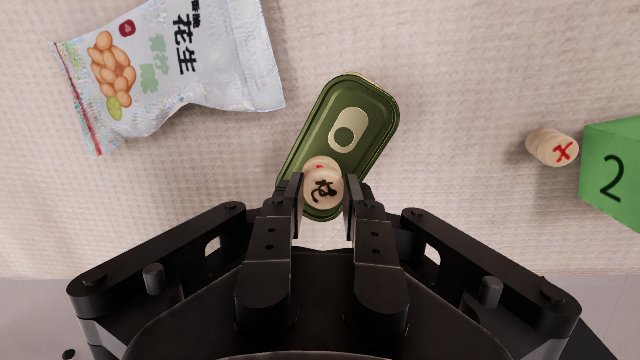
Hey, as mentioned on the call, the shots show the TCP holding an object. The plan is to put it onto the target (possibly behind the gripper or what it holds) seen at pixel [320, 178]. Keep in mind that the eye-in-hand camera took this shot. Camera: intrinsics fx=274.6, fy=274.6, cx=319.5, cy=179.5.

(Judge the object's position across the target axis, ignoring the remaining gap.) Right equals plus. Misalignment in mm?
3.0 mm
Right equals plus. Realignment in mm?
-3.0 mm
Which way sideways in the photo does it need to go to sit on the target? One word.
left
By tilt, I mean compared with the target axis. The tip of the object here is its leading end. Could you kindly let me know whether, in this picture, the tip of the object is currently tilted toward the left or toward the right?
The tip is tilted toward the left.
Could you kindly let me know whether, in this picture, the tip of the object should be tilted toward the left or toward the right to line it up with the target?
The tip should be tilted toward the right.
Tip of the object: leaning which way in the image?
Left
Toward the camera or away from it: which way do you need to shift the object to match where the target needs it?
Toward
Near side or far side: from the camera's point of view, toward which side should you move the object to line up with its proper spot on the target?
Near side
